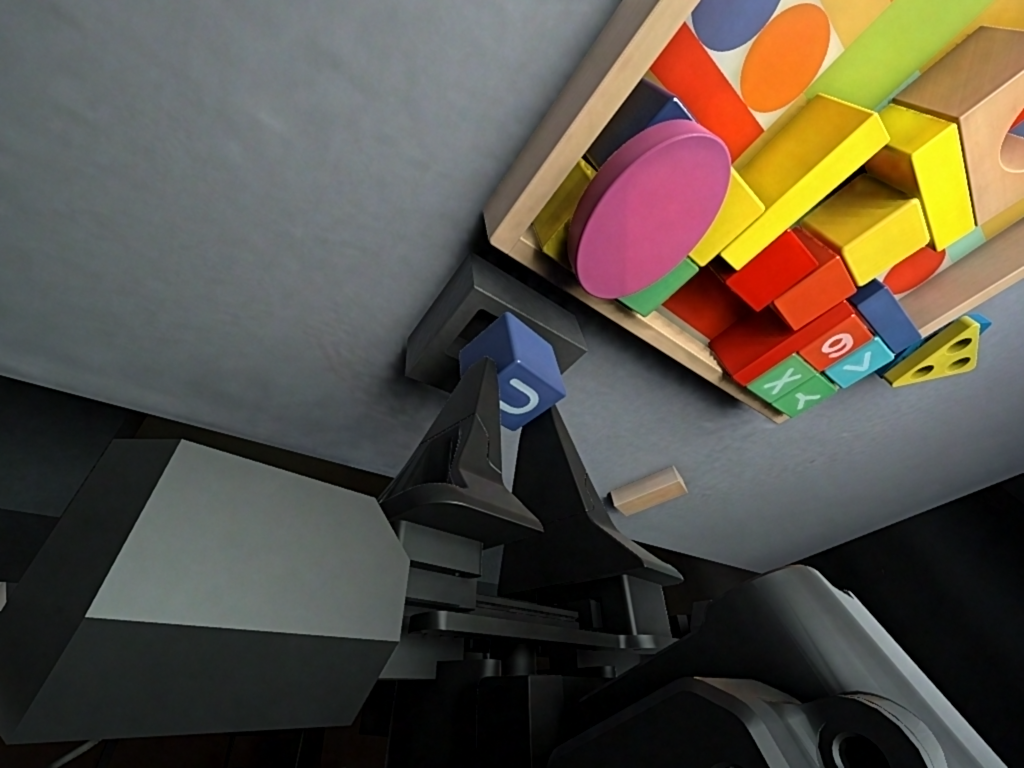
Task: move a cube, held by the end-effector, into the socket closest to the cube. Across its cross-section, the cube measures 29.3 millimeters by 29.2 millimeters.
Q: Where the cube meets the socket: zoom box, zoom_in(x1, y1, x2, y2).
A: zoom_in(390, 220, 580, 410)
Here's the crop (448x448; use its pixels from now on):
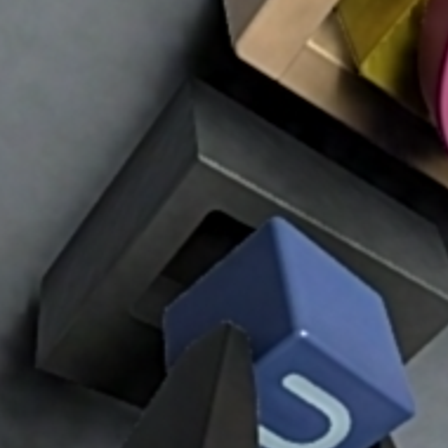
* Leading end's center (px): (273, 304)
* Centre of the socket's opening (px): (232, 294)
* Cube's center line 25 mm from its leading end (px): (292, 405)
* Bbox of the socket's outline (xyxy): [126, 206, 339, 368]
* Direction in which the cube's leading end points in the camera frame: [-0.14, -0.71, 0.69]
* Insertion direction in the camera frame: [-0.13, -0.72, 0.69]
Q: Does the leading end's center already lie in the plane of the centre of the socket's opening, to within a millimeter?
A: No
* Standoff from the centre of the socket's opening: 13.2 mm
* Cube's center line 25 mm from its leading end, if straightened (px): (291, 405)
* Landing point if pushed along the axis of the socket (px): (264, 258)
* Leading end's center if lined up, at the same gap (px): (239, 340)
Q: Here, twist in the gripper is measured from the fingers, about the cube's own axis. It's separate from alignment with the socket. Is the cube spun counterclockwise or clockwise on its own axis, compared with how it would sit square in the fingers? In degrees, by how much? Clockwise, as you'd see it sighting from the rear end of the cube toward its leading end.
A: Clockwise, 1°
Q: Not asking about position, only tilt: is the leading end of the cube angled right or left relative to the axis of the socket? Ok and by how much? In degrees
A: 0°
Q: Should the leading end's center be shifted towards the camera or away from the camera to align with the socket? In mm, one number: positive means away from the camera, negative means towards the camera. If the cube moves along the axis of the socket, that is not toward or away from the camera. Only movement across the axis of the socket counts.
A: +7.5
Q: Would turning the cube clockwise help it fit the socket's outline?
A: No.
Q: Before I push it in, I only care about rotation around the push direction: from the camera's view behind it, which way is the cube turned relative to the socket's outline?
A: Clockwise
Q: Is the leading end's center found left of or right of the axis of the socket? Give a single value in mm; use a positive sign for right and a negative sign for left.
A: +7.1
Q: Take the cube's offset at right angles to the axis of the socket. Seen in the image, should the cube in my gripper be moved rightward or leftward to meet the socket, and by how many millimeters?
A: Leftward, 7.1 mm
